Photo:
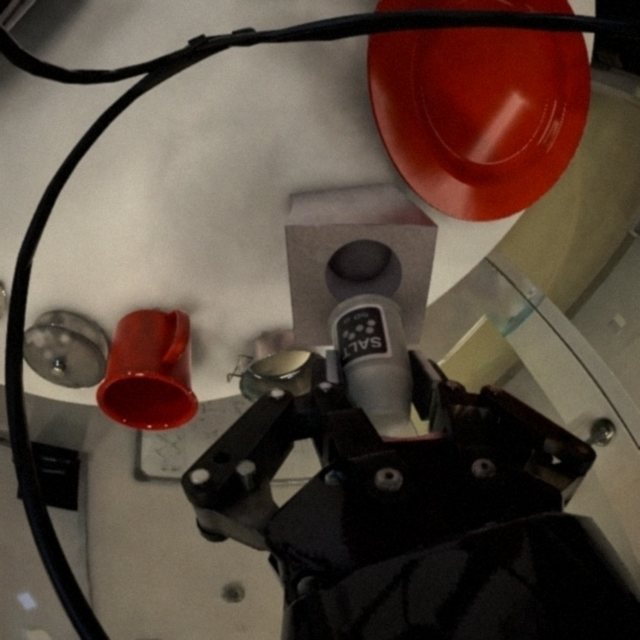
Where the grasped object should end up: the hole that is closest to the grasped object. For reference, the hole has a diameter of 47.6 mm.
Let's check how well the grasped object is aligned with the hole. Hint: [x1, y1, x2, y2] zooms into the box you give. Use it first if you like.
[200, 170, 500, 470]
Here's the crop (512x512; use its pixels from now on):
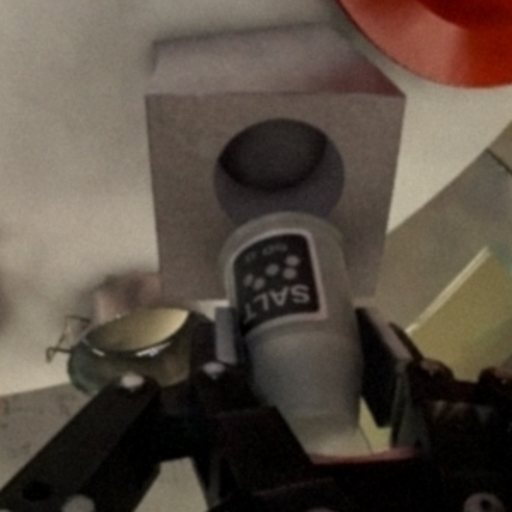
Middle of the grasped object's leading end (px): [283, 260]
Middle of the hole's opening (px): [279, 180]
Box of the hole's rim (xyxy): [213, 118, 344, 237]
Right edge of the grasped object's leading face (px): [346, 249]
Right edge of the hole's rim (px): [344, 168]
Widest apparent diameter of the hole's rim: 132 px
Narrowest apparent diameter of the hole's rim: 117 px
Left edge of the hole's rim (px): [215, 193]
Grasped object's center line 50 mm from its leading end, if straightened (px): [299, 362]
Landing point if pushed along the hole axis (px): [278, 235]
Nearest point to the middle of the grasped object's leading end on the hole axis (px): [284, 203]

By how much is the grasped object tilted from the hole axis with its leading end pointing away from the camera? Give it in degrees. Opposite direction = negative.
-7.9

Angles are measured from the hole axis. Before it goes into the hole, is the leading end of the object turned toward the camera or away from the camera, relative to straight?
toward

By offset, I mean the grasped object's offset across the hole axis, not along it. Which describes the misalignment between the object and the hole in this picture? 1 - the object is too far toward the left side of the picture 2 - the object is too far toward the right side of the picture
1

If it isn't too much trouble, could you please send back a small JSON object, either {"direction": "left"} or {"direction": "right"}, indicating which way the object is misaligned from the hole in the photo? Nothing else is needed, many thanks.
{"direction": "left"}

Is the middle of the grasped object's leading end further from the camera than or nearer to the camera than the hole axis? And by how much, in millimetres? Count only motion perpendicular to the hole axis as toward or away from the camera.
Further, 22.7 mm

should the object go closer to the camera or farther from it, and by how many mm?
closer to the camera, 22.7 mm
